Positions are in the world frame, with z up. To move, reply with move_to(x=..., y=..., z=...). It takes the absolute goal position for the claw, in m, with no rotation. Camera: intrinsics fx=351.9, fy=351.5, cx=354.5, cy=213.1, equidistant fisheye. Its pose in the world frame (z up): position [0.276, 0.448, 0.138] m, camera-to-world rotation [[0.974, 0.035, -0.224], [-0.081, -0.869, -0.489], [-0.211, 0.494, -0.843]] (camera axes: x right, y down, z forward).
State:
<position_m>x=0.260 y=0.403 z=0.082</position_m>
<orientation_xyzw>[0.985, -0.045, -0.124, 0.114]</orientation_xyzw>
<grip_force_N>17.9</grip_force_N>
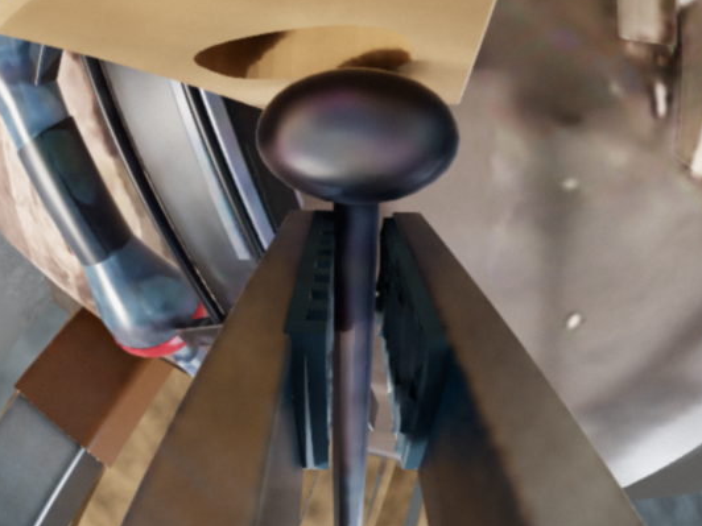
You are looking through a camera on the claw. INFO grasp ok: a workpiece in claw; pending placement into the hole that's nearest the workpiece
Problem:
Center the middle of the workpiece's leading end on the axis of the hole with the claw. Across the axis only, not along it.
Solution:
move_to(x=0.251, y=0.406, z=0.090)
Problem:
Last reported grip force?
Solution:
17.9 N
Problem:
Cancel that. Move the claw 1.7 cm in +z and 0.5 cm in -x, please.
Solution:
move_to(x=0.255, y=0.403, z=0.099)
